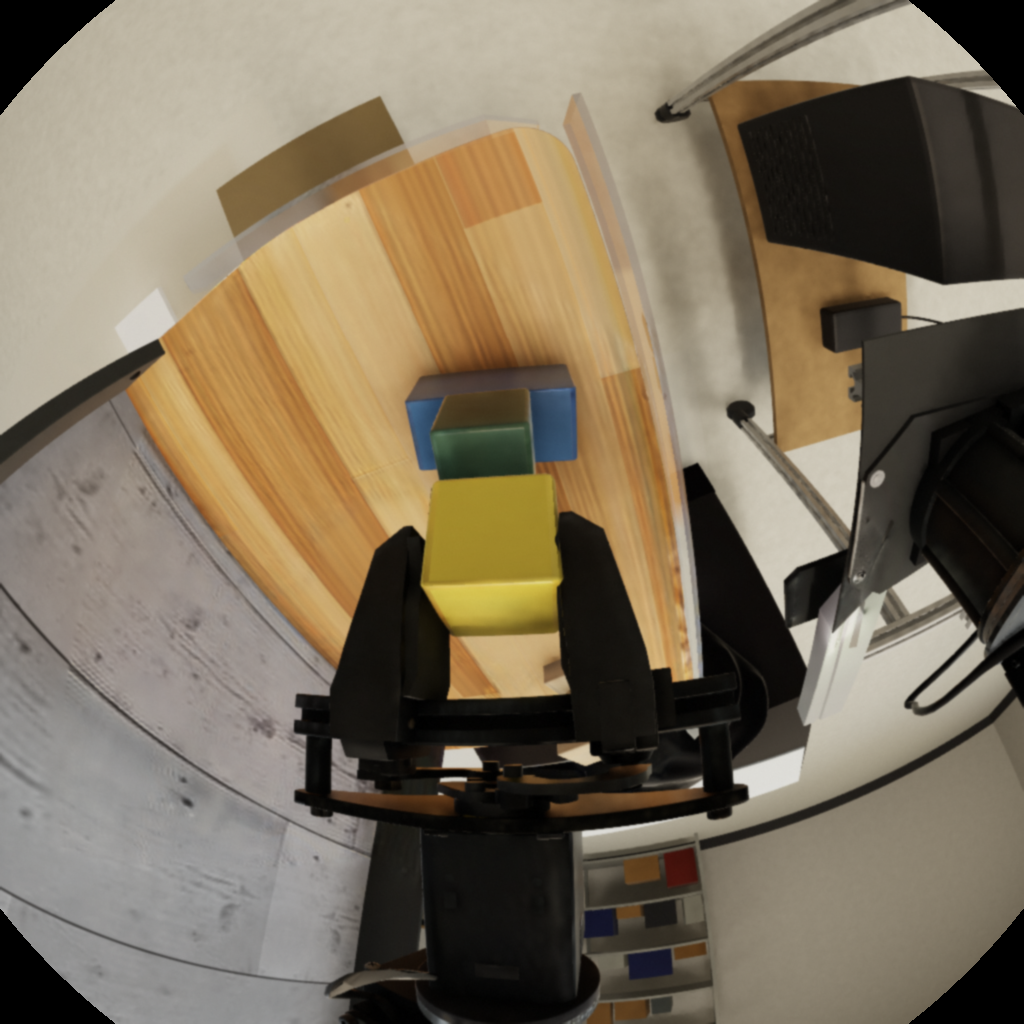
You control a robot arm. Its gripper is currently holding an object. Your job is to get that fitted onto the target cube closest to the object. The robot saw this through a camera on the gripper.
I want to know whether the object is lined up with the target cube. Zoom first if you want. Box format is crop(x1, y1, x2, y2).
crop(330, 360, 660, 690)
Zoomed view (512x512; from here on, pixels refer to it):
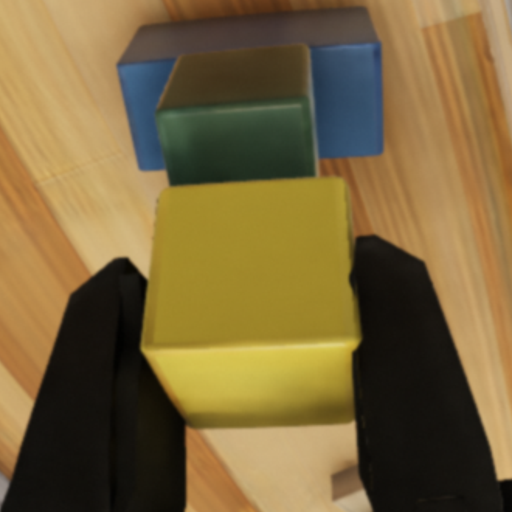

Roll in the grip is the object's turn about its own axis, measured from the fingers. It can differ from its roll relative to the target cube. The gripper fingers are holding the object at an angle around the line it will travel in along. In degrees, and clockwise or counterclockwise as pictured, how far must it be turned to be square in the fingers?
6 degrees, counterclockwise

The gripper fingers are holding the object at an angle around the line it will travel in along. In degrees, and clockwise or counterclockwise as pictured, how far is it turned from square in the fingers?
6 degrees, clockwise

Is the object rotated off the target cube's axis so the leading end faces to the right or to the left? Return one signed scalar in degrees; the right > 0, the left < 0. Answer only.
-4

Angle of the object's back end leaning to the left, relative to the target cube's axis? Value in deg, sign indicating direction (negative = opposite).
-4

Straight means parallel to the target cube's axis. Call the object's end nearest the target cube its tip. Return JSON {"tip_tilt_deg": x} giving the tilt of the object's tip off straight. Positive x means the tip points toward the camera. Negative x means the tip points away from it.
{"tip_tilt_deg": 18}

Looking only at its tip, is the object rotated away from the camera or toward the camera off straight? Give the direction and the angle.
Toward the camera, 18°

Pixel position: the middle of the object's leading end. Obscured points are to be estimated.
[261, 235]

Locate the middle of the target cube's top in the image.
[239, 176]

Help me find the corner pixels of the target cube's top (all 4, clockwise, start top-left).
[151, 112], [309, 97], [320, 235], [180, 244]

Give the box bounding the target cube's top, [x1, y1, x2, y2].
[151, 97, 320, 244]

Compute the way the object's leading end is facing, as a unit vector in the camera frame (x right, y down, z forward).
[-0.01, -0.81, 0.59]

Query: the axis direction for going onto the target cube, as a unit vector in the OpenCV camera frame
[0.02, -0.59, 0.81]

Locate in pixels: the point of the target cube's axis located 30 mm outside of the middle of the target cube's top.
[226, 274]

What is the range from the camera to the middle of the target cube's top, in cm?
13.3 cm

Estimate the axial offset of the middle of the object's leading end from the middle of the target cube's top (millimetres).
18.8 mm

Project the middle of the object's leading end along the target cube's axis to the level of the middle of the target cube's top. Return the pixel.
[266, 178]
